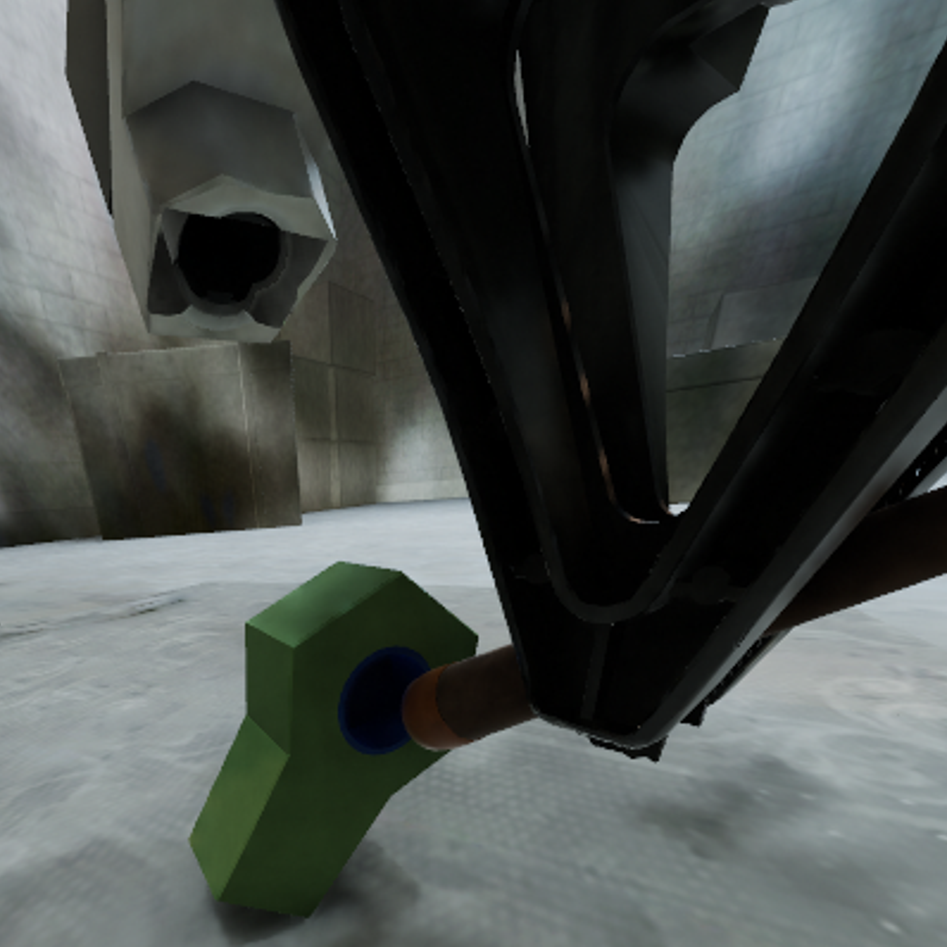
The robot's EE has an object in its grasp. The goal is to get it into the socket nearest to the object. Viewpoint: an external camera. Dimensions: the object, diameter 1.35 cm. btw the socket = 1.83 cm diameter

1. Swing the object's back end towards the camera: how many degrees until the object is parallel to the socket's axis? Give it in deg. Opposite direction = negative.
-15
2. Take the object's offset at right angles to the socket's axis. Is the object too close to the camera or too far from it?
Too far
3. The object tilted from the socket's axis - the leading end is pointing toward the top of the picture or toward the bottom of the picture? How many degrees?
down, 29°
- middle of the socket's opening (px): (387, 702)
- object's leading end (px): (425, 715)
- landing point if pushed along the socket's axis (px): (399, 702)
